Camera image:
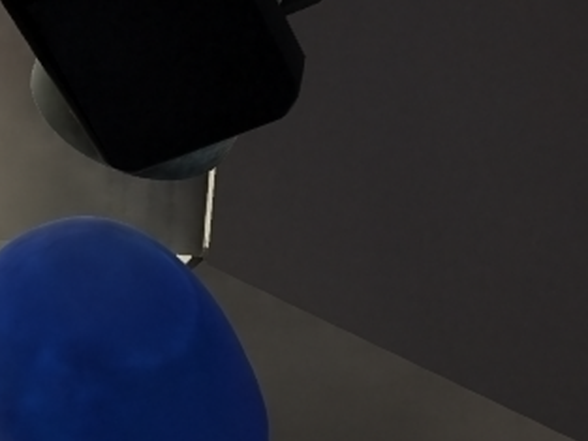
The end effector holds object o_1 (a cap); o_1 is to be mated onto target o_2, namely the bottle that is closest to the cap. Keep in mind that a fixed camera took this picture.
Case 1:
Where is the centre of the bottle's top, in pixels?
(95, 261)
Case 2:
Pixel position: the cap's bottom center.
(131, 108)
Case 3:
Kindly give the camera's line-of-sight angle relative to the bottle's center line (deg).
48
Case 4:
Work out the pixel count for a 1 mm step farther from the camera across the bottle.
4.8
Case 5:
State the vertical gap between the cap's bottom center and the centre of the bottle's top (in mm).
27
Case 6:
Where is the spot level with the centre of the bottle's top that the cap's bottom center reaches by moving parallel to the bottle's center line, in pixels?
(129, 273)
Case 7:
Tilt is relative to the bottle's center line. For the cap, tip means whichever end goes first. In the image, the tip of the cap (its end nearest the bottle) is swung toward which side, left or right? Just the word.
left
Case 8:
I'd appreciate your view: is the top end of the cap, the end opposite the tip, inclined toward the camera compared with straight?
Yes
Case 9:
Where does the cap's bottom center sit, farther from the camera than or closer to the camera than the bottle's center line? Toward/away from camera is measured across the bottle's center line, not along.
closer
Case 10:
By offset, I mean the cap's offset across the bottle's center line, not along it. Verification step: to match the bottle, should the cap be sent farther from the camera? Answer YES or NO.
YES
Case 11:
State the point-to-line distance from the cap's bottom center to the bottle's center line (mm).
5
